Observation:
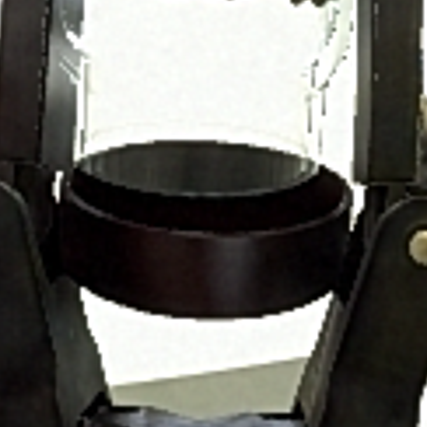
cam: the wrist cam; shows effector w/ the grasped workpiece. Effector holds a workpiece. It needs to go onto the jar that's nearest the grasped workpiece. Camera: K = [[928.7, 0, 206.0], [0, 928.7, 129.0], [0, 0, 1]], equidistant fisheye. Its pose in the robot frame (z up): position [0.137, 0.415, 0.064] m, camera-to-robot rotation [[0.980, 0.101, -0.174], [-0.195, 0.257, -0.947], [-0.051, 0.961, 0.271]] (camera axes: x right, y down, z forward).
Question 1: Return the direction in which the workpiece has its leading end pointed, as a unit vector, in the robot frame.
[0.00, 0.00, -1.00]

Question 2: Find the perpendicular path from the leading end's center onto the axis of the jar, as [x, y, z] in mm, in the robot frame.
[-3.0, -5.0, 0.0]

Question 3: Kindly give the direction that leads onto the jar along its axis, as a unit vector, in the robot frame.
[0.00, 0.00, -1.00]

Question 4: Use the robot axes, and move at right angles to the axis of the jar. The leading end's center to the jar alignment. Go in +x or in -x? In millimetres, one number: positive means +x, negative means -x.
-3.0
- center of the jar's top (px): (194, 154)
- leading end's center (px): (206, 180)
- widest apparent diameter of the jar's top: 250 px
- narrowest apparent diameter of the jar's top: 74 px
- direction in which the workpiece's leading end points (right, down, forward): [0.05, -0.96, -0.27]
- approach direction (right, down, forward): [0.05, -0.96, -0.27]
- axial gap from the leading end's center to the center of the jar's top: 2.4 mm
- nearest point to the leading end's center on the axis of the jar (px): (194, 168)
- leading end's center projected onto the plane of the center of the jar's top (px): (207, 165)
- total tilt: 0.1°
